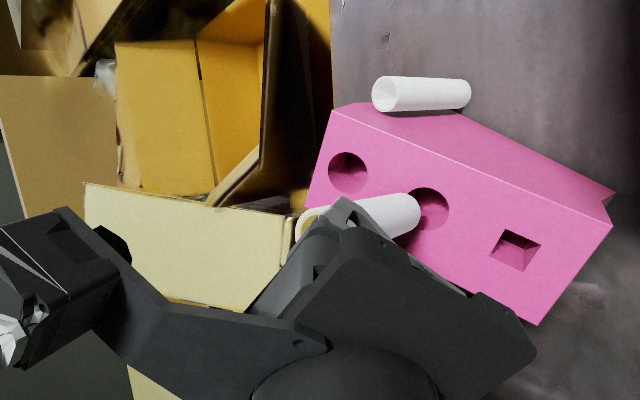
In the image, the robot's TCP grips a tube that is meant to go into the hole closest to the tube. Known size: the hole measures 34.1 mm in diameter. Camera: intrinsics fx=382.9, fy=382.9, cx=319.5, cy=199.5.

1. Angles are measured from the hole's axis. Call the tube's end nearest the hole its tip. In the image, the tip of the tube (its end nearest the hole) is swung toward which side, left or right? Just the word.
right

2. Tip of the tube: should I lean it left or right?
Left.

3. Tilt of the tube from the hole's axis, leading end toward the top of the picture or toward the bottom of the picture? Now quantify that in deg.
13 degrees down

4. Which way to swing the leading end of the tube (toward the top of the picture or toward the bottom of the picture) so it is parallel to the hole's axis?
Up

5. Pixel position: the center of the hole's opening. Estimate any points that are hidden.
(425,209)

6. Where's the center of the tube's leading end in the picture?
(401,212)

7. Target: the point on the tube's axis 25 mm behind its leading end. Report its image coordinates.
(387,216)

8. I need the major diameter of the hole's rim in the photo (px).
48

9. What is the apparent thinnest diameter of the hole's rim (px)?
42

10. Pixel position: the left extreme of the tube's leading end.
(382,208)

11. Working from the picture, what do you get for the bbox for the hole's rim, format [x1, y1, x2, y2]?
[402, 187, 449, 230]

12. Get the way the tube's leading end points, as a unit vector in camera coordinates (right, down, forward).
[0.54, -0.08, 0.84]

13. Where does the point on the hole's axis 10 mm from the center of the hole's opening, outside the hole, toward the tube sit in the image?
(421,214)

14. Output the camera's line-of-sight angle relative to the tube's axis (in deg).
22

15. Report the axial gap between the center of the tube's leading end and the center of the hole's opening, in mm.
11.3

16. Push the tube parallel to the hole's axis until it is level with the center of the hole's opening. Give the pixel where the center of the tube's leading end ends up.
(405,207)

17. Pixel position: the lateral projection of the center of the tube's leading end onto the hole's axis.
(421,214)

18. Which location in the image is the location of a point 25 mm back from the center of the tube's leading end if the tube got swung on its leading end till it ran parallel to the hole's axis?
(390,225)

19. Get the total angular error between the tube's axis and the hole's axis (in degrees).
15
